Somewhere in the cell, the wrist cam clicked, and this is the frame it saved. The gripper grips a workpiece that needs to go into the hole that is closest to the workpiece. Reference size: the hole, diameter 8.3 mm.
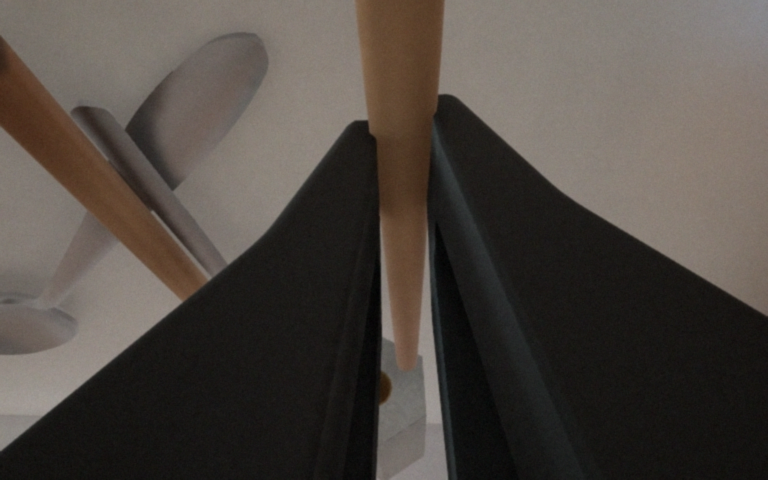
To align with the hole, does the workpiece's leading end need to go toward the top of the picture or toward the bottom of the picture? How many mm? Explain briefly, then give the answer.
Leading end at [406, 362], hole at [372, 387]
Gap along the axis ≈ 11.0 mm
Pushed straight in, it lands at [407, 374]
Its miss has a component of 12.8 px toward the top of the picture
Scale that way ≈ 4.19 px/mm
Offset = 12.8 / 4.19 = 3.1 mm
Final answer: 3.1 mm down
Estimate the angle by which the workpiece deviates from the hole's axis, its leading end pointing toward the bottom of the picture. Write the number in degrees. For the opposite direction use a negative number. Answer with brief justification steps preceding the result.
Leading end at [406, 362]
50 mm back along its center line: [405, 279]
If it were straight, that would be at [402, 281]
The difference has a component of 1.1 px toward the top of the picture
At about 5.71 px/mm, that's 1.1 / 5.71 = 0.2 mm
Its back end leans asin(0.2 / 50) = 0° that way
Final answer: 0
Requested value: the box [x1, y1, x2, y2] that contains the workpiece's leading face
[396, 352, 417, 372]
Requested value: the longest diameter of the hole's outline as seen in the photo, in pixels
36
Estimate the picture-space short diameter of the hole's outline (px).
34
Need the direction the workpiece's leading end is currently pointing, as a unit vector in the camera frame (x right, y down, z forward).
[0.03, 0.42, 0.91]
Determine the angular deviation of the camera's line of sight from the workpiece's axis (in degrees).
15
